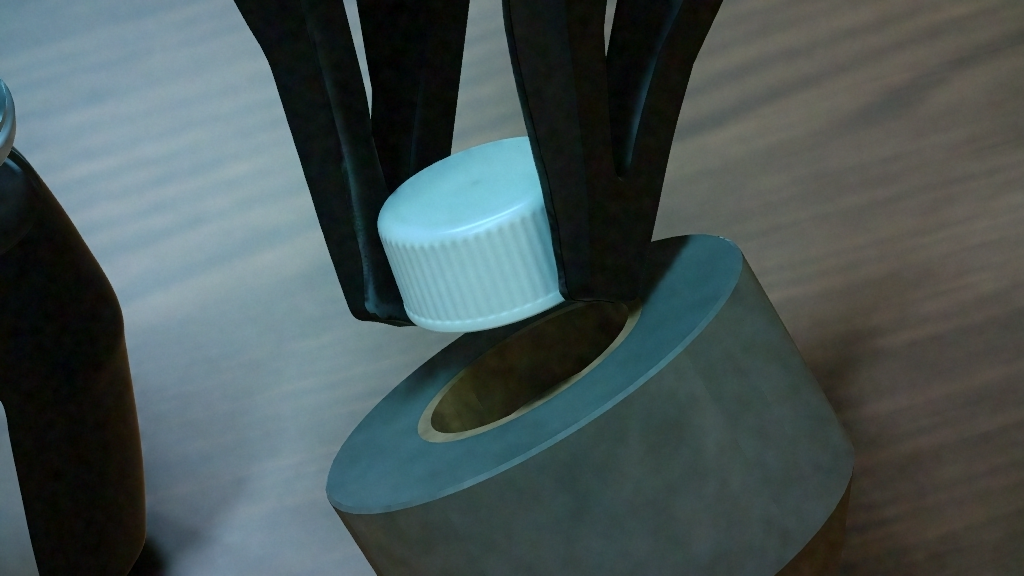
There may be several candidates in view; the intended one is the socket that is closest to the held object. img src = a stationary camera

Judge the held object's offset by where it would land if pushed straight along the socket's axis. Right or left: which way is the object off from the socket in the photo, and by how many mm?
Right, 4.2 mm

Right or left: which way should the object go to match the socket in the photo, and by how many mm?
Left, 4.2 mm

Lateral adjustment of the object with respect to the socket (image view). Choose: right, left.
Left

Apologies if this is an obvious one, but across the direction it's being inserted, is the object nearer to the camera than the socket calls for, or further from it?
further

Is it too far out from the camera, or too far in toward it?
Too far out from the camera, 5.2 mm.

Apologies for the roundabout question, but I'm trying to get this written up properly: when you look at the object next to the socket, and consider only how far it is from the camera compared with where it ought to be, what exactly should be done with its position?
Move it closer to the camera

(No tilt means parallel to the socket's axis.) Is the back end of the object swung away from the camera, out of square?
No

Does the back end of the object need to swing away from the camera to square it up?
Yes

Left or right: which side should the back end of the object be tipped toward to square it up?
Left

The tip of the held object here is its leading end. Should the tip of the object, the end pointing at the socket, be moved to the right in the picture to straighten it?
Yes
